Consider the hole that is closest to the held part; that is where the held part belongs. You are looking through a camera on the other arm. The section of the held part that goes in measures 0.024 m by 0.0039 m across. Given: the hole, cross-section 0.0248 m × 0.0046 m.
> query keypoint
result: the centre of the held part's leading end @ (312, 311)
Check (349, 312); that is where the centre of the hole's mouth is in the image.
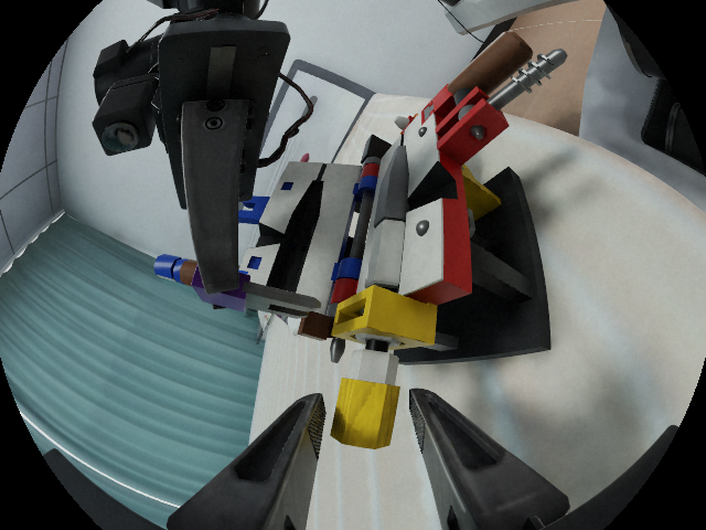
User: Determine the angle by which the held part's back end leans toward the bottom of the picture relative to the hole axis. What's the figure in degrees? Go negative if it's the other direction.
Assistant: 6

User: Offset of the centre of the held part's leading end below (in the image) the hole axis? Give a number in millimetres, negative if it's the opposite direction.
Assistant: 3.7

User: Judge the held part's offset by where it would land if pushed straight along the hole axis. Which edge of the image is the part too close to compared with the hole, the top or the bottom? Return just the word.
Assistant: bottom

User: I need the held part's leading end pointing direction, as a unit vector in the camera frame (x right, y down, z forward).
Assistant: [0.90, 0.25, 0.35]

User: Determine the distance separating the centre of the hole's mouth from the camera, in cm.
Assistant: 9.7 cm

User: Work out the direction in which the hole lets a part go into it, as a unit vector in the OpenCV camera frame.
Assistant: [0.88, 0.34, 0.31]

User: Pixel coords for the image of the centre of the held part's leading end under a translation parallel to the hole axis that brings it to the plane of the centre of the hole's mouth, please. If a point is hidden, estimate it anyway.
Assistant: (346, 321)
